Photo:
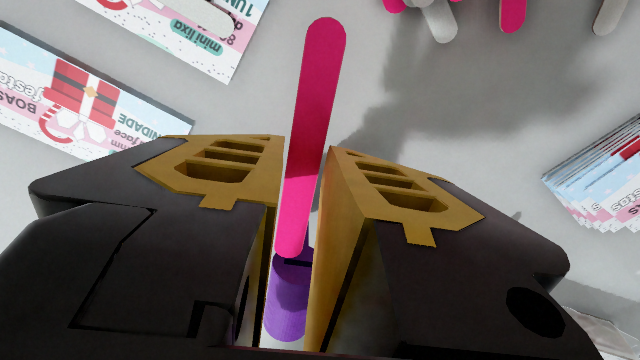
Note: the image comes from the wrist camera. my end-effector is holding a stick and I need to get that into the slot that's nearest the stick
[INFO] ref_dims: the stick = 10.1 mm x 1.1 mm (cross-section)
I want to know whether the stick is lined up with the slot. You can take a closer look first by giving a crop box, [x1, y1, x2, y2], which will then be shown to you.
[200, 170, 340, 310]
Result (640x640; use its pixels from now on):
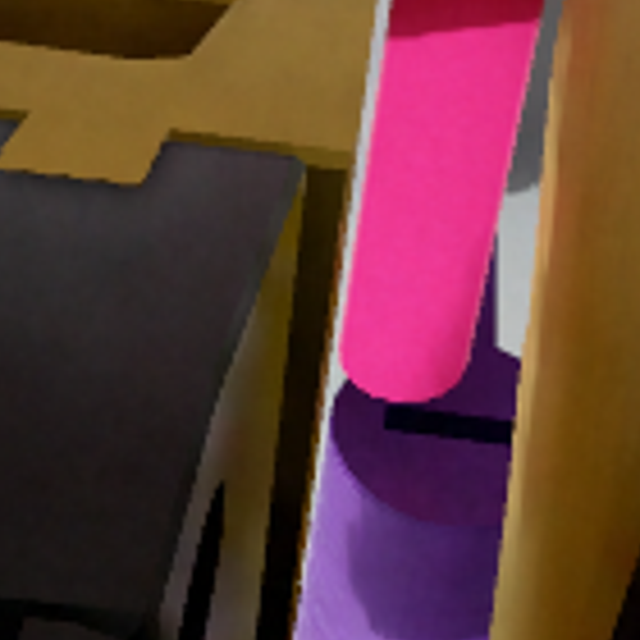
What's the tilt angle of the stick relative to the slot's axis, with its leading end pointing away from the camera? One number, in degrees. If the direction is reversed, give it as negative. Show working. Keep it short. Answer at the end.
Leading end at [395, 396]
30 mm back along its center line: [450, 92]
If it were straight, that would be at [452, 101]
The difference has a component of 7.9 px farther from the camera
At about 8.71 px/mm, that's 7.9 / 8.71 = 0.9 mm
Its back end leans asin(0.9 / 30) = 2° that way, so its leading end points closer to the camera
Final answer: -2
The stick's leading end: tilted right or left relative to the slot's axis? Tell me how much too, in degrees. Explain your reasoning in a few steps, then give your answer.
Leading end at [395, 396]
30 mm back along its center line: [450, 92]
If it were straight, that would be at [452, 101]
The difference has a component of 3.7 px left
At about 14.47 px/mm, that's 3.7 / 14.47 = 0.3 mm
Its back end leans asin(0.3 / 30) = 1° that way, so its leading end points right
Final answer: right, 1°
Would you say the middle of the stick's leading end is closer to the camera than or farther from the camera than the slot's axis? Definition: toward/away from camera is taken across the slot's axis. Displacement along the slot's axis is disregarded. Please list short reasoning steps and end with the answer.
Leading end at [395, 396], slot at [454, 425]
Gap along the axis ≈ 6.9 mm
Pushed straight in, it lands at [384, 453]
Its miss has a component of 41.4 px closer to the camera
Scale that way ≈ 9.36 px/mm
Offset = 41.4 / 9.36 = 4.4 mm
Final answer: closer
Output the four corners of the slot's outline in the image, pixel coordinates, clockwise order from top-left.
[386, 404], [523, 422], [523, 447], [383, 429]
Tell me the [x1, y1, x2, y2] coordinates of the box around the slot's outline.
[383, 404, 523, 447]
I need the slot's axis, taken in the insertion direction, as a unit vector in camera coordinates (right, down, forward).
[-0.19, 0.80, 0.57]
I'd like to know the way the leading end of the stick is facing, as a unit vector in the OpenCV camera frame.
[-0.18, 0.82, 0.54]
